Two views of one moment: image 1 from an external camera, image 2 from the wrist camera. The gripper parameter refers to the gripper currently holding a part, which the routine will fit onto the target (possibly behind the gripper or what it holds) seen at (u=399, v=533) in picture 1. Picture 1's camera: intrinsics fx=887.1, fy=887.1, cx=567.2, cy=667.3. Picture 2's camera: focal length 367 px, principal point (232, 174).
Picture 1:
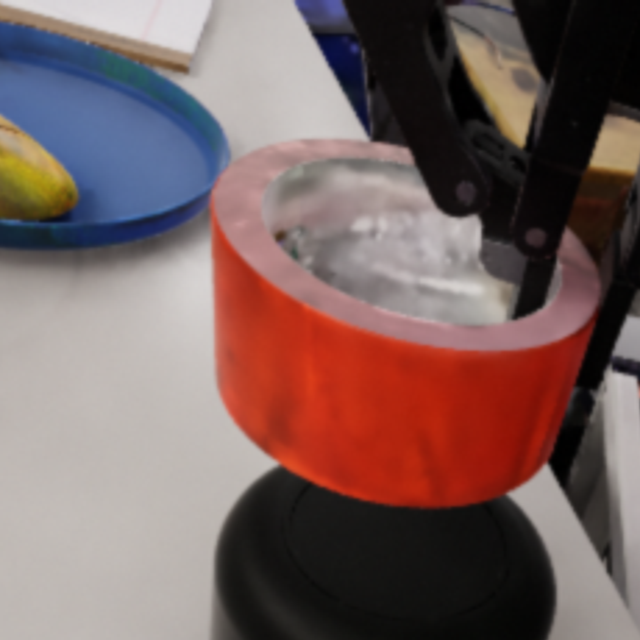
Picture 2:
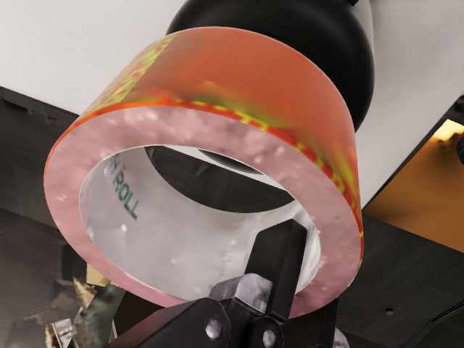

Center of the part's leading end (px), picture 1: (393, 394)
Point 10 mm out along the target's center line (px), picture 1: (403, 511)
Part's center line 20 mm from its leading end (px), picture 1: (403, 334)
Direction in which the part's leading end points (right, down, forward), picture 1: [-0.27, 0.61, 0.74]
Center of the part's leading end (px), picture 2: (228, 148)
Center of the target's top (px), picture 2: (254, 106)
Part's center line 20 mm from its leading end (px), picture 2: (217, 181)
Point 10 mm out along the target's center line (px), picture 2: (251, 116)
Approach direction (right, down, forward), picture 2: [0.20, -0.66, 0.73]
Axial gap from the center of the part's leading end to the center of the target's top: 50 mm
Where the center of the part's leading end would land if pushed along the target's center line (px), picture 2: (248, 88)
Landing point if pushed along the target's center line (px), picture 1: (374, 517)

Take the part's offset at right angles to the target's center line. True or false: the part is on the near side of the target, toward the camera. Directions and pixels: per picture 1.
False

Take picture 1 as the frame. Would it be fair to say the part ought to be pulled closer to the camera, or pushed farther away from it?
pulled
